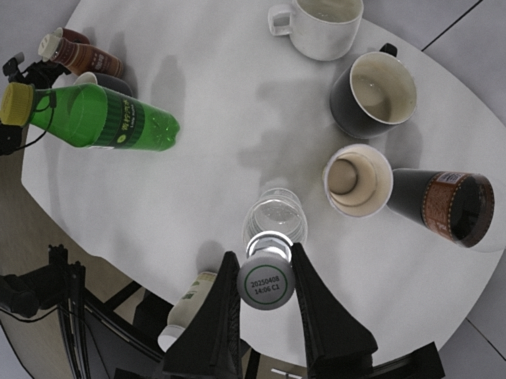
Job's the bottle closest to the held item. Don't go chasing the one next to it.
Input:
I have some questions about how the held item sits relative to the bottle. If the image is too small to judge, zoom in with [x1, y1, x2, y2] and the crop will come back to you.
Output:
[210, 230, 320, 340]
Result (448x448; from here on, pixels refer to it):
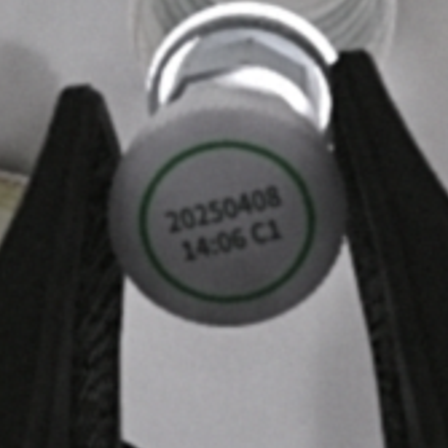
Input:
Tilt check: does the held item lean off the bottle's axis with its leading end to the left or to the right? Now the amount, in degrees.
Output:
left, 2 degrees
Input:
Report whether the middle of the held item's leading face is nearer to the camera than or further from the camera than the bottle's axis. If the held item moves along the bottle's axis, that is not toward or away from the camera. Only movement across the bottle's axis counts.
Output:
further
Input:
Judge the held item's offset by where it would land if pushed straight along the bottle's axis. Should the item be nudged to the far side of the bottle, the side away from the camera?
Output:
No
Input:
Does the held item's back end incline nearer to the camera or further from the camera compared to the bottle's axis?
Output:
nearer
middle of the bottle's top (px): [236, 141]
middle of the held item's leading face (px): [229, 193]
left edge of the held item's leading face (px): [120, 172]
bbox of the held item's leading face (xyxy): [118, 86, 339, 292]
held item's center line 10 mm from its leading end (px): [227, 214]
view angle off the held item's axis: 17 degrees
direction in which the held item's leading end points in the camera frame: [0.08, 0.11, 0.99]
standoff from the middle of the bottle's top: 10 mm
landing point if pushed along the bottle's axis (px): [235, 161]
